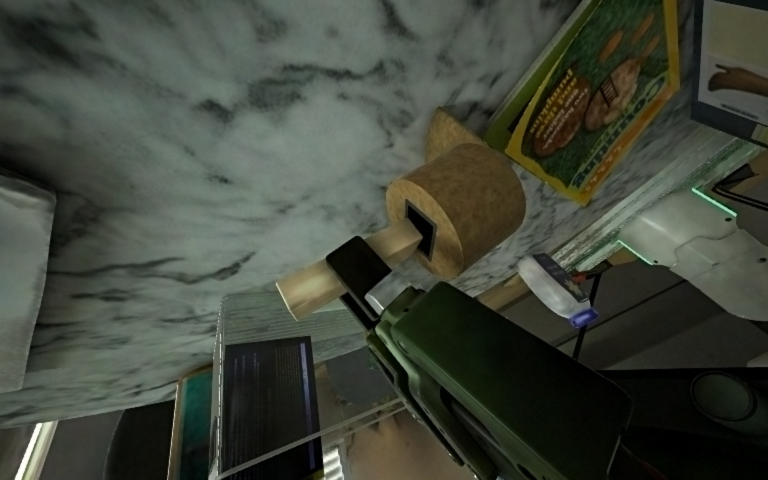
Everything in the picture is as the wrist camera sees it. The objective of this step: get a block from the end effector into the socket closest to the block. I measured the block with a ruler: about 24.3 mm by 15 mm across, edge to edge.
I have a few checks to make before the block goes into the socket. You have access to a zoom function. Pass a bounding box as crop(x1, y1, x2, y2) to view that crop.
crop(240, 160, 440, 360)
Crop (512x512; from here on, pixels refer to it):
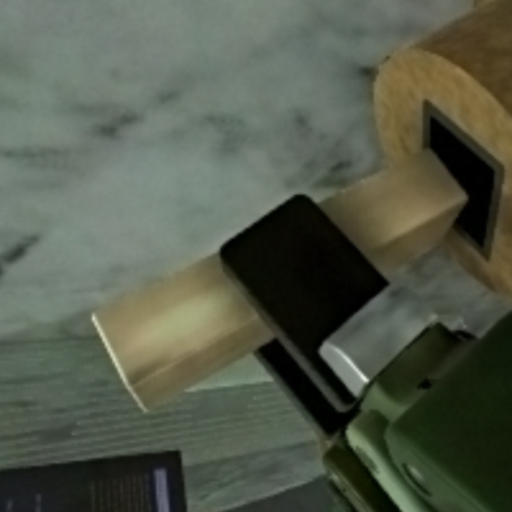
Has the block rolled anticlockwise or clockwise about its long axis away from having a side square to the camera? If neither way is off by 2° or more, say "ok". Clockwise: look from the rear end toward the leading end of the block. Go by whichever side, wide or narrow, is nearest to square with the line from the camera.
anticlockwise
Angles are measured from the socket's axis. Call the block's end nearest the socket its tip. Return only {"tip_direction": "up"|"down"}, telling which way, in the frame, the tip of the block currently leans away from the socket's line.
{"tip_direction": "down"}
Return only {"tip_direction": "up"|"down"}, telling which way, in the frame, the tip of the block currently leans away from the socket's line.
{"tip_direction": "down"}
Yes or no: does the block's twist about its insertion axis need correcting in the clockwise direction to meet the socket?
No
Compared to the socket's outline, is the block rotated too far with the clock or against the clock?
with
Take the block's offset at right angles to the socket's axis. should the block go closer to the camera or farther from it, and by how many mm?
closer to the camera, 7.2 mm
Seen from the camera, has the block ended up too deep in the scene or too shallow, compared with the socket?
Too deep
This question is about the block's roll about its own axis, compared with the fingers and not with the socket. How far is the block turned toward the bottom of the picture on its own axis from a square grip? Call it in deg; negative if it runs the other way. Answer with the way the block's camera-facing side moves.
0
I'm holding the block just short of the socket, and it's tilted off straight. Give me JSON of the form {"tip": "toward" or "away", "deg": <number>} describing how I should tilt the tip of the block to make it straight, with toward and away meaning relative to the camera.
{"tip": "toward", "deg": 6}
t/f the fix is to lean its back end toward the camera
false
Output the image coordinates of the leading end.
[435, 197]
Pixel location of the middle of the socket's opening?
[458, 184]
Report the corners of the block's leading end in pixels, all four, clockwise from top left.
[430, 145], [470, 197], [440, 244], [406, 198]
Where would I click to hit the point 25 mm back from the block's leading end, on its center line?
[348, 244]
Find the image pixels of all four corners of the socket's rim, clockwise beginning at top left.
[430, 113], [495, 171], [483, 249], [428, 195]
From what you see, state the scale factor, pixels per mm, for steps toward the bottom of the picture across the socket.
4.4
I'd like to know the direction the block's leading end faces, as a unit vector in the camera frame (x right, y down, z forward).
[0.82, -0.42, 0.39]
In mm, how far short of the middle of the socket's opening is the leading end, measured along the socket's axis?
3.3 mm
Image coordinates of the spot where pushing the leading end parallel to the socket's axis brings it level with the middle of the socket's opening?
[446, 190]
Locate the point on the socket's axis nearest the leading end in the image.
[447, 192]
